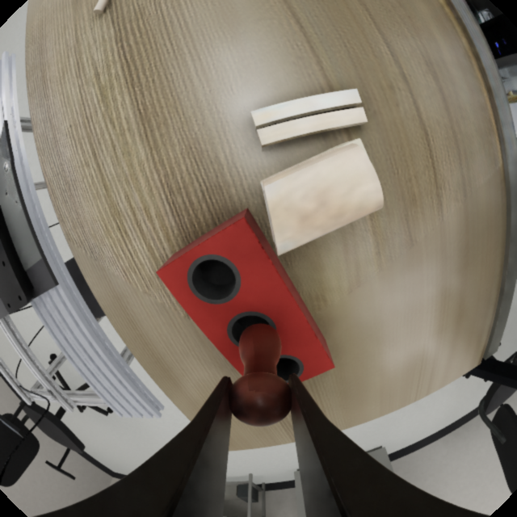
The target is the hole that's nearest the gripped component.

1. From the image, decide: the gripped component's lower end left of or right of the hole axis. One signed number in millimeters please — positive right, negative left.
5.2

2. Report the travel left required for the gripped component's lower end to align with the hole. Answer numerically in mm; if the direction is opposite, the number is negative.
5.2

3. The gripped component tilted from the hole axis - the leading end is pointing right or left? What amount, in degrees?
0°

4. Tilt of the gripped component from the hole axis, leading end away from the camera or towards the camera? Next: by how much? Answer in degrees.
Away, 6°

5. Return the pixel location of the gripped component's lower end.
(260, 339)

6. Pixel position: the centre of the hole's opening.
(251, 331)

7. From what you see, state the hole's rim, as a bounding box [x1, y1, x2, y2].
[231, 315, 271, 346]

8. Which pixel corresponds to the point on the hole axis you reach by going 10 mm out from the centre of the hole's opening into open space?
(251, 342)

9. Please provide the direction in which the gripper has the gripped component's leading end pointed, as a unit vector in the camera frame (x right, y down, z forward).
[0.01, -0.24, 0.97]

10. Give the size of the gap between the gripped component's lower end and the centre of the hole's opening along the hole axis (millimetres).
8.2 mm

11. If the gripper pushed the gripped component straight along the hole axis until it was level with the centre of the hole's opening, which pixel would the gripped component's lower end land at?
(260, 331)

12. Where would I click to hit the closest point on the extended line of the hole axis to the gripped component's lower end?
(251, 340)

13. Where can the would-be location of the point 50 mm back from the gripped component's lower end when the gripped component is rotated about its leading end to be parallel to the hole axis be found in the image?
(259, 410)
